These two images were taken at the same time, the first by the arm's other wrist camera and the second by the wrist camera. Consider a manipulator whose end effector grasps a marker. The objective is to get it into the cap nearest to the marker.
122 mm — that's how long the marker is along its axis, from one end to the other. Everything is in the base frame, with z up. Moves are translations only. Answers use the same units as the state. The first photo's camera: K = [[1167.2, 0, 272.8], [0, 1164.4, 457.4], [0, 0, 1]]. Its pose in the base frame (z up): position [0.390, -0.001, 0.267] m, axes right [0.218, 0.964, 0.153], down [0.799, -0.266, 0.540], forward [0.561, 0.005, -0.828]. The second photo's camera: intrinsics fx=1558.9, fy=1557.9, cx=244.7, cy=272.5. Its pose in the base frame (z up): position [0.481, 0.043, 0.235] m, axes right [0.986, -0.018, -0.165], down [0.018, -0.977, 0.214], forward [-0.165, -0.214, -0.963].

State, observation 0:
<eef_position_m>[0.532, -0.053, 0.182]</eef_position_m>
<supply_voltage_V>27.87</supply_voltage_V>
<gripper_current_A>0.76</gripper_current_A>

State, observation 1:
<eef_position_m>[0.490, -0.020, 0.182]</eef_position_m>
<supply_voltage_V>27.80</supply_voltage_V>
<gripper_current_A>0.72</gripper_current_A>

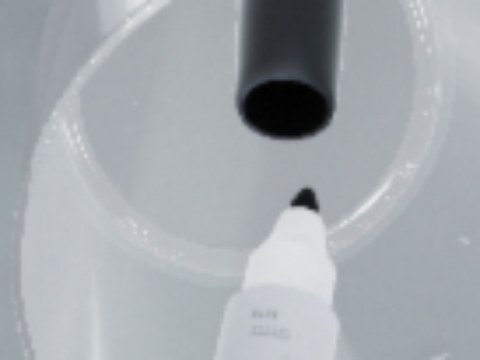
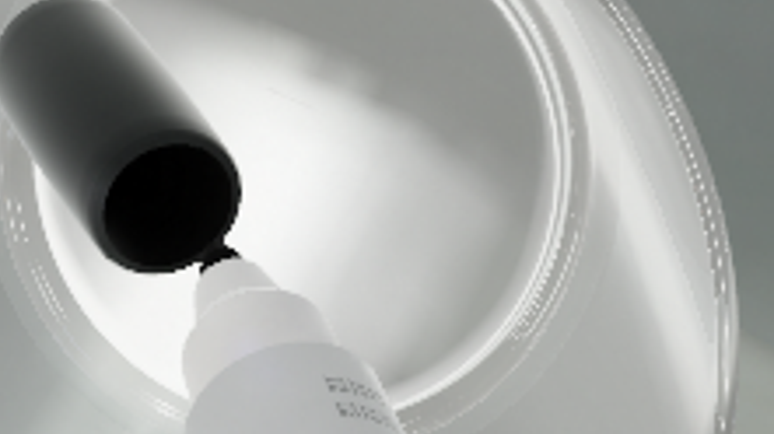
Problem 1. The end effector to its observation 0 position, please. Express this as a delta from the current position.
[0.042, -0.033, 0.000]
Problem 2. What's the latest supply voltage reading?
27.80 V
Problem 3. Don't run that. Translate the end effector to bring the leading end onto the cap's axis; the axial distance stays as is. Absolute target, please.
[0.491, -0.024, 0.180]
